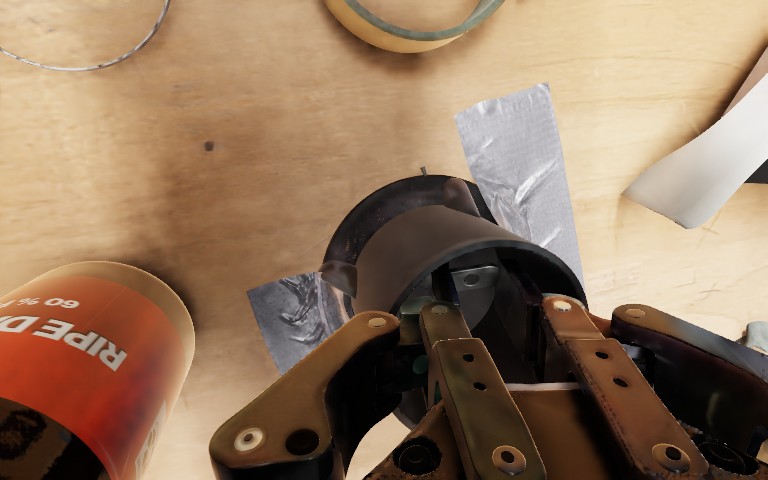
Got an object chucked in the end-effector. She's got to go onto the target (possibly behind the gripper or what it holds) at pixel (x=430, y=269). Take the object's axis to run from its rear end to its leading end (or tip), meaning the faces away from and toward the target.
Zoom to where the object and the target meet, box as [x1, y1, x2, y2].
[360, 200, 520, 360]
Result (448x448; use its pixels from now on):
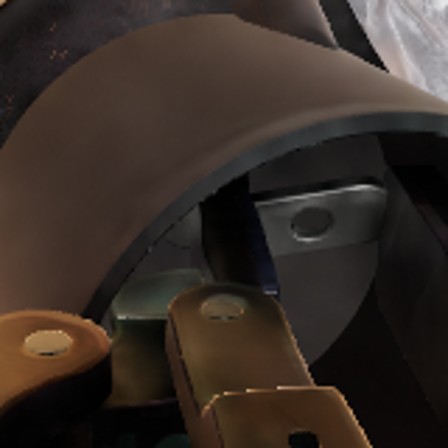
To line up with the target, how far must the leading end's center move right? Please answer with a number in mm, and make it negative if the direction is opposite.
-5.2
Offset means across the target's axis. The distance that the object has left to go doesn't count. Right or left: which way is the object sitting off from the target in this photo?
right
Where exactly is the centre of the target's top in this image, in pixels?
[198, 193]
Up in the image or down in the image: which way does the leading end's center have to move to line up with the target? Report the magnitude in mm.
down, 7.8 mm
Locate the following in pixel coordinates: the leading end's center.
[307, 212]
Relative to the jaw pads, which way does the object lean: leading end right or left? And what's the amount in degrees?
Hard to tell from this view: probably between 23° left and 9° right. I'd look again from closer, or from another side.
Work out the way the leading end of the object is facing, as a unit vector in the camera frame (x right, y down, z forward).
[0.00, -0.47, 0.88]
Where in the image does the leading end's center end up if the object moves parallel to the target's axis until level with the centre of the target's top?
[228, 147]
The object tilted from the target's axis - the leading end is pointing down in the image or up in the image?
up
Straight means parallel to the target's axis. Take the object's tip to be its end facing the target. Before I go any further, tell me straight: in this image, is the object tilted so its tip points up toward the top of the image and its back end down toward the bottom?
Yes
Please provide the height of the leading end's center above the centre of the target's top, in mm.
33.8 mm
